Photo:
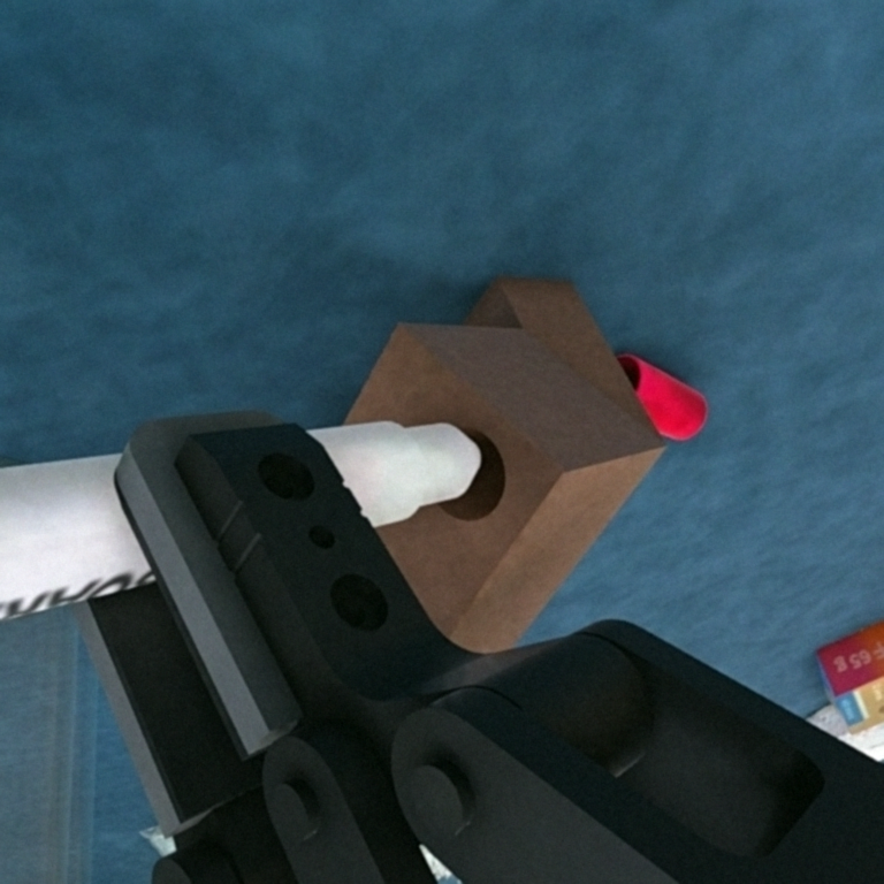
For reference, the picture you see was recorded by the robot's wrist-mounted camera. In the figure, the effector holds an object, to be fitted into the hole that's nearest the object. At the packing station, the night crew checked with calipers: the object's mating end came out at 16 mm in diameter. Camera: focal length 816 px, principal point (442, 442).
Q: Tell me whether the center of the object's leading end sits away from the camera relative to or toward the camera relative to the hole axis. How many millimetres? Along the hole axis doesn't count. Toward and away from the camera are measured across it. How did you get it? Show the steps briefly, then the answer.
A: Leading end at (467, 456), hole at (464, 474)
Gap along the axis ≈ 2.1 mm
Pushed straight in, it lands at (474, 455)
Its miss has a component of 12.7 px toward the camera
Scale that way ≈ 4.62 px/mm
Offset = 12.7 / 4.62 = 2.7 mm
Final answer: 2.7 mm toward
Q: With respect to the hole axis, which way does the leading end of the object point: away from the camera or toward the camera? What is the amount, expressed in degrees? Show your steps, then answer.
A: Leading end at (467, 456)
50 mm back along its center line: (221, 503)
If it were straight, that would be at (251, 497)
The difference has a component of 33.5 px away from the camera
At about 5.11 px/mm, that's 33.5 / 5.11 = 6.6 mm
Its back end leans asin(6.6 / 50) = 8° that way, so its leading end points toward the camera
Final answer: 8° toward
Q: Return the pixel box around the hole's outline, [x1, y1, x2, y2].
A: [426, 426, 505, 521]
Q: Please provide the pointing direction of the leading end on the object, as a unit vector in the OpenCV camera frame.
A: [0.67, -0.11, 0.73]
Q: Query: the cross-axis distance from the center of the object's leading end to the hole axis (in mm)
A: 4.0
